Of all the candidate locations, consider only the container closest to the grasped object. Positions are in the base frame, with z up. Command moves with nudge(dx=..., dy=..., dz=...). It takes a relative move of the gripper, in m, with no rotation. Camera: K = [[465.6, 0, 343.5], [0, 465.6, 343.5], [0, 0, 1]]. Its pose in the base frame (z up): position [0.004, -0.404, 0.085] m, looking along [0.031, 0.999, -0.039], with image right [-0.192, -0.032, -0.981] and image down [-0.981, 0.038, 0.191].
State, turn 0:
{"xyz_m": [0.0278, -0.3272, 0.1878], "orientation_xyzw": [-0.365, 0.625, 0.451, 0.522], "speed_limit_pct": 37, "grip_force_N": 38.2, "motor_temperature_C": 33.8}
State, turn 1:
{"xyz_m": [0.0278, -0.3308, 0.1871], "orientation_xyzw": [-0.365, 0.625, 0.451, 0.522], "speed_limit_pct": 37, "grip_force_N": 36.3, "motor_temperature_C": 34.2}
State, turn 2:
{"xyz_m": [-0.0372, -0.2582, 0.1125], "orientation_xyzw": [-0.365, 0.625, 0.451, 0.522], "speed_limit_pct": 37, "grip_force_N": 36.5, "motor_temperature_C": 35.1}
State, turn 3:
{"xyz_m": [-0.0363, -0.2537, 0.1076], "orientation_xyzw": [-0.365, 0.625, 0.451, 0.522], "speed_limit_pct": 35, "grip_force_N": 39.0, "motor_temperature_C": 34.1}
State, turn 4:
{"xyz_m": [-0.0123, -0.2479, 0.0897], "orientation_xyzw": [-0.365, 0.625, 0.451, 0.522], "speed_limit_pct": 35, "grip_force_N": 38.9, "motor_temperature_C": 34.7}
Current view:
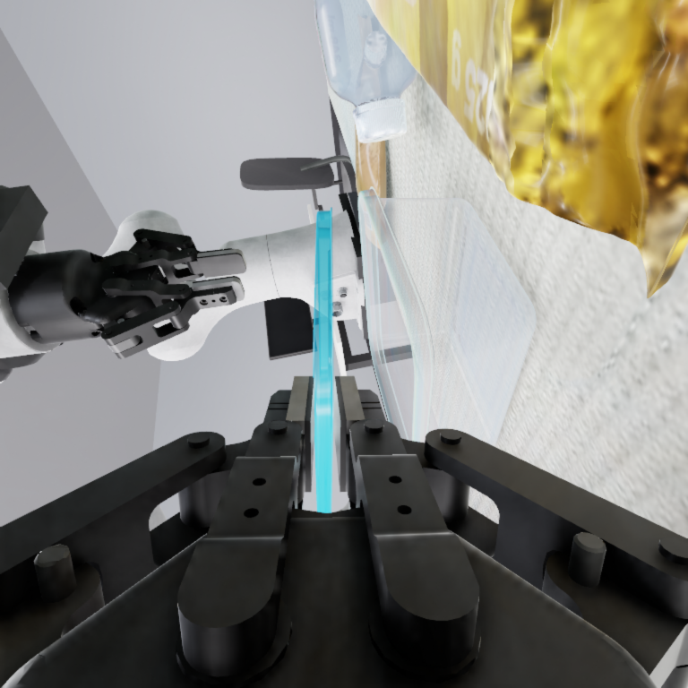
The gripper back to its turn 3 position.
nudge(dx=-0.0240, dy=-0.0058, dz=0.0179)

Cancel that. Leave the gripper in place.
nudge(dx=0.0000, dy=0.0000, dz=0.0000)
